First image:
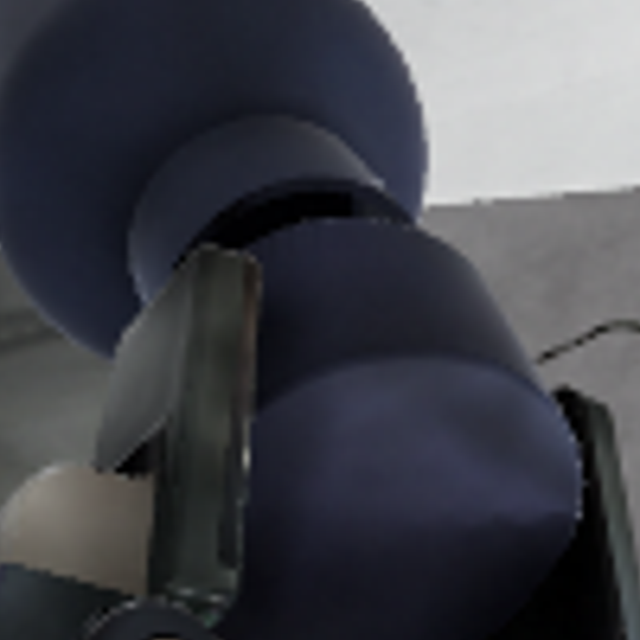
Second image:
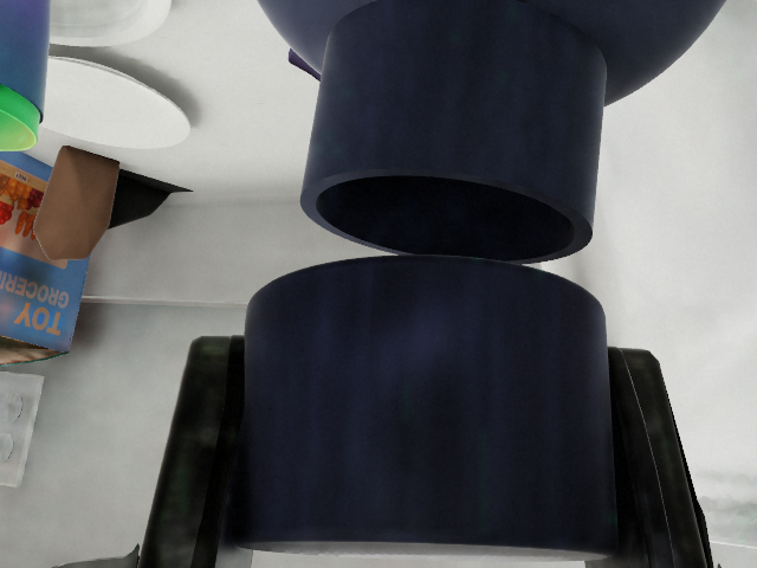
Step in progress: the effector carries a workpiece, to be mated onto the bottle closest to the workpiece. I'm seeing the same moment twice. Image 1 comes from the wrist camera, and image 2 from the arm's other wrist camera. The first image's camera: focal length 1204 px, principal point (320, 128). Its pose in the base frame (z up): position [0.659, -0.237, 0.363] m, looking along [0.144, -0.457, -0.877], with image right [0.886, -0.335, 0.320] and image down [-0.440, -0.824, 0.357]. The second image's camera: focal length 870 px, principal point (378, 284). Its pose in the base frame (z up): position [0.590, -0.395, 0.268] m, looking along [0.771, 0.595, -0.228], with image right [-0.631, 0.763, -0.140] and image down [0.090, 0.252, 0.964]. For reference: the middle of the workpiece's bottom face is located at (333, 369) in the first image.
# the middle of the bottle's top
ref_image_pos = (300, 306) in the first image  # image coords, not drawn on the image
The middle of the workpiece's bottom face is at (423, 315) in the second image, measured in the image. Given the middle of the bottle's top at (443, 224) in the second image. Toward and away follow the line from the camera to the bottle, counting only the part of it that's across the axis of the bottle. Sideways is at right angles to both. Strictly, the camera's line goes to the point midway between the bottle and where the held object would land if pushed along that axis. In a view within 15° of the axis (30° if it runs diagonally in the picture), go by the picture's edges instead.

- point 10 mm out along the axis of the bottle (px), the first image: (326, 346)
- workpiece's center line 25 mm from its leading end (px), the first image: (379, 513)
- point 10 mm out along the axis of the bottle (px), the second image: (433, 301)
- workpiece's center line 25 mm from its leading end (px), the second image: (420, 530)
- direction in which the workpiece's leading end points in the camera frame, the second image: [0.03, -0.94, 0.33]
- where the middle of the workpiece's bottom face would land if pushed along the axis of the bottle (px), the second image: (436, 219)
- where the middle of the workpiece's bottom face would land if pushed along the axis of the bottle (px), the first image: (301, 318)

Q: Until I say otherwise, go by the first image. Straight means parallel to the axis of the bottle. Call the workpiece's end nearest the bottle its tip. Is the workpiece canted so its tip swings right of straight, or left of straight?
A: Right

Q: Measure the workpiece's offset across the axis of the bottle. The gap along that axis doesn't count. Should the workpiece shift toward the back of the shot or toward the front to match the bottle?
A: Toward the front
